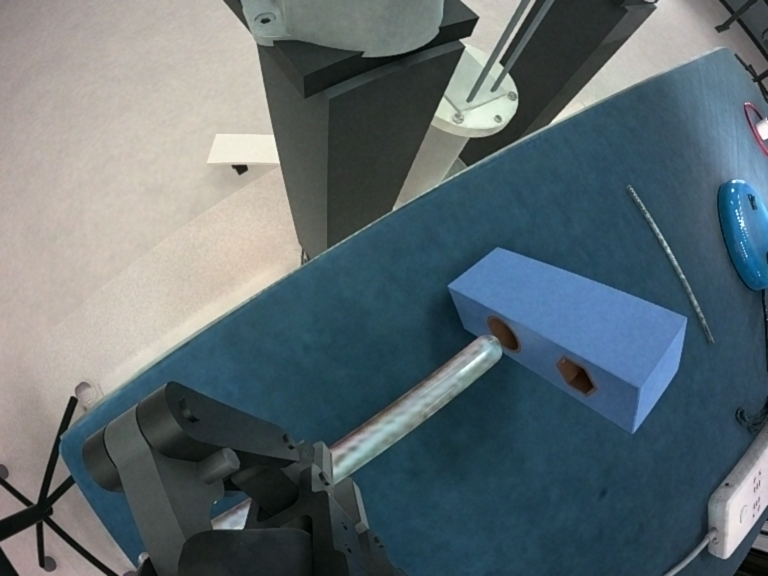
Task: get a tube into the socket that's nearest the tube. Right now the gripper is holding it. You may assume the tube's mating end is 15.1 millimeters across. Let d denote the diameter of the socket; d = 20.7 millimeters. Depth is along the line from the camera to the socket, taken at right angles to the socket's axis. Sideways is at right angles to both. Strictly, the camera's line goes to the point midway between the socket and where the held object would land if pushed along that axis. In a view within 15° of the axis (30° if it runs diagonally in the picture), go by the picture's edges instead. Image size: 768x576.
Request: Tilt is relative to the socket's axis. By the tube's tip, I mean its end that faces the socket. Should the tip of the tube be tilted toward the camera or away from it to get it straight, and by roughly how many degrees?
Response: Toward the camera, 4.5°

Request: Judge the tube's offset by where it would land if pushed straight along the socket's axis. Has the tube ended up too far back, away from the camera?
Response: No

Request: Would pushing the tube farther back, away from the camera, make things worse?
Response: No

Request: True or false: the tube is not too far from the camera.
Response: True
